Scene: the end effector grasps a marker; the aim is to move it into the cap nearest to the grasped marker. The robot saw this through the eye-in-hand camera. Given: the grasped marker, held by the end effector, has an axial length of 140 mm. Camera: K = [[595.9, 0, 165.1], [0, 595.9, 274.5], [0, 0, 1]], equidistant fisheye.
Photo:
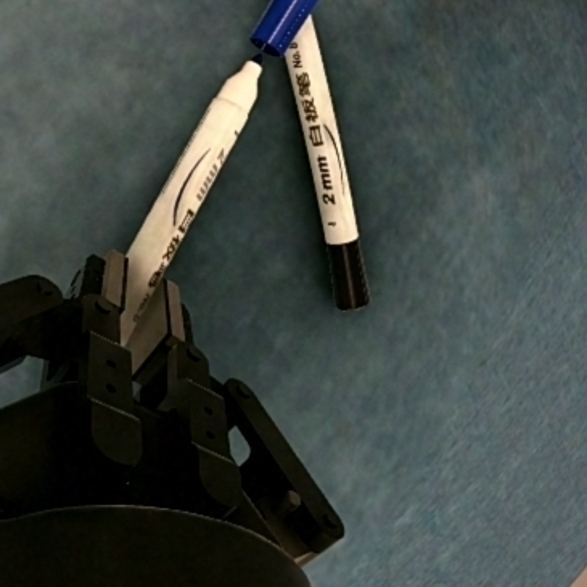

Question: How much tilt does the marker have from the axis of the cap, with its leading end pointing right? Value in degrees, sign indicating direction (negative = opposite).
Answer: -2

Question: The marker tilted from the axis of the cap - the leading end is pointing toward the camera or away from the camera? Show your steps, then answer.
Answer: If it were straight, the marker would be seen about 76° from end-on
It's seen about 64° from end-on
Its tail end leans 76 - 64 = 12° toward the camera, so its leading end points away from the camera
Final answer: Away

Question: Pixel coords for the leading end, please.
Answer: (260,54)

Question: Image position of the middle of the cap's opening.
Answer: (265,47)

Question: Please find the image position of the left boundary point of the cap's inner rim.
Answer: (251,38)

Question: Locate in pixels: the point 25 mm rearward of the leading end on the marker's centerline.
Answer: (231,105)

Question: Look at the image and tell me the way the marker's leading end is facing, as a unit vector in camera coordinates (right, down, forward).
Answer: [0.48, -0.88, 0.06]

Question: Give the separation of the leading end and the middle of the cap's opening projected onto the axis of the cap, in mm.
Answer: 3.0

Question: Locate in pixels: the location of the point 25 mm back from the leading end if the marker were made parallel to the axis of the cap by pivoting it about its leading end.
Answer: (228,107)

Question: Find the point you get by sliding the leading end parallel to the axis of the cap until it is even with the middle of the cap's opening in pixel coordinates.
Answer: (264,48)
